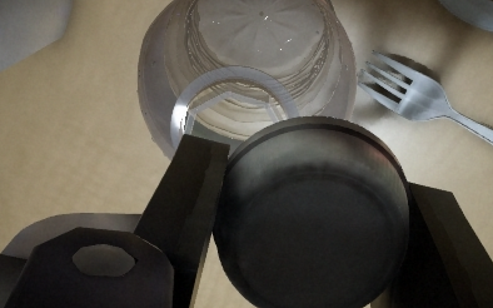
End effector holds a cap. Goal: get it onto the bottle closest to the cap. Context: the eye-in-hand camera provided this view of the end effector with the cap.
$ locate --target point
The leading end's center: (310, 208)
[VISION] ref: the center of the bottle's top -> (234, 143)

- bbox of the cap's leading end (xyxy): [212, 115, 408, 290]
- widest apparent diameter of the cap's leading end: 196 px
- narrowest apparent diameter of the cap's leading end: 173 px
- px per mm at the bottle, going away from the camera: 4.2
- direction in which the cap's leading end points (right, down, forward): [0.00, -0.40, 0.91]

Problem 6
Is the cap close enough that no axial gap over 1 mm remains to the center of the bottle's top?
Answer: no
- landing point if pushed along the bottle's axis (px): (300, 114)

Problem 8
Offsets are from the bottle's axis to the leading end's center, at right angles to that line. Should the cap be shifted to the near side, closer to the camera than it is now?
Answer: No

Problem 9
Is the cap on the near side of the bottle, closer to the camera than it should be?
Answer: Yes

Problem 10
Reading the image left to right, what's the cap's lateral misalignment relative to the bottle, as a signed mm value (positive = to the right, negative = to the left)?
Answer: +14.4 mm

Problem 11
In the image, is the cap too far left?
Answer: No

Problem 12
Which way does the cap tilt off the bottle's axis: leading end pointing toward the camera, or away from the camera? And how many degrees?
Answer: toward, 1°
